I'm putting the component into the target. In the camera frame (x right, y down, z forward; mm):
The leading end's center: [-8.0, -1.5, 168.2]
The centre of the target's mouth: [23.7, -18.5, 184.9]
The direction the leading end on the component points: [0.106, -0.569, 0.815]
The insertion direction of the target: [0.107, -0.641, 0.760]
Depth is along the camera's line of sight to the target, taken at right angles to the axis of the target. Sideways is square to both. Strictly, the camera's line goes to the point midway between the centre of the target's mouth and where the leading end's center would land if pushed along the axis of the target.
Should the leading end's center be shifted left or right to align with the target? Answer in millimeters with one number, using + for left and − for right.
-28.8

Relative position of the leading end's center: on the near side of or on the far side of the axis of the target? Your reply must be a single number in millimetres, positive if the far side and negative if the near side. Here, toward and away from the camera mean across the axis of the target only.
4.2

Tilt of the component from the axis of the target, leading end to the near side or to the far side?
far side
